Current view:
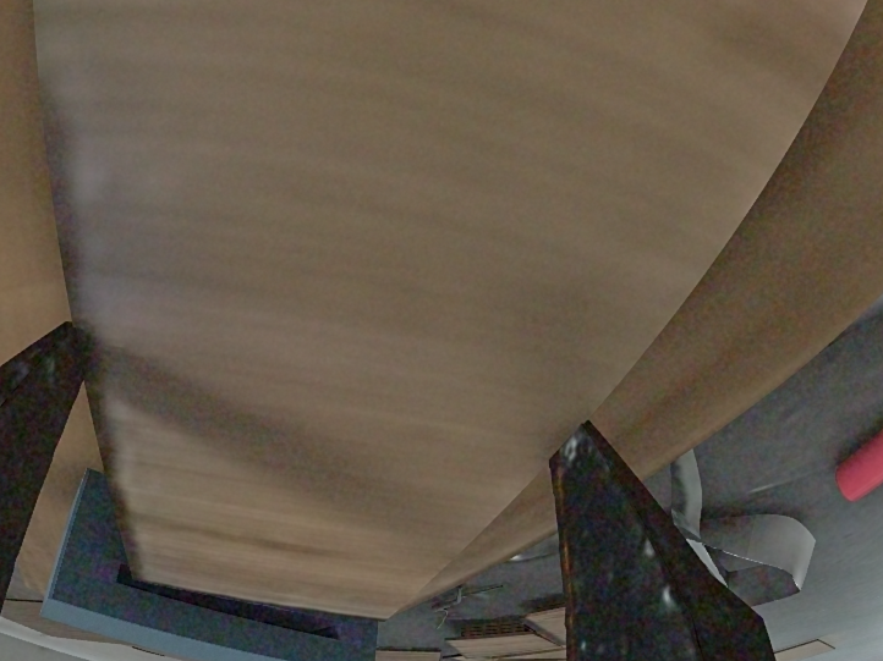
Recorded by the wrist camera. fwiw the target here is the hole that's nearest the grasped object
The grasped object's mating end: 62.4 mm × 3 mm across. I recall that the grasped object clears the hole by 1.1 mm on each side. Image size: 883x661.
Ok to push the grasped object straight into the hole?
No. Tilt the grasped object's back end 13° down in the image and 14° away from the camera, pivoting on its leading end. Then push it straight in.
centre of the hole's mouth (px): (237, 606)
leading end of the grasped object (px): (261, 598)
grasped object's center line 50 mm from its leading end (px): (296, 506)
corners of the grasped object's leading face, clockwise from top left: (135, 568), (385, 610), (384, 622), (133, 579)
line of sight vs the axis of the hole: 24°
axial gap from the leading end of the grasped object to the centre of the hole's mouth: 13.7 mm
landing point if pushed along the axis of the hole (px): (239, 607)
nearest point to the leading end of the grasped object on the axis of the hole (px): (258, 597)
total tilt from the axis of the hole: 19°
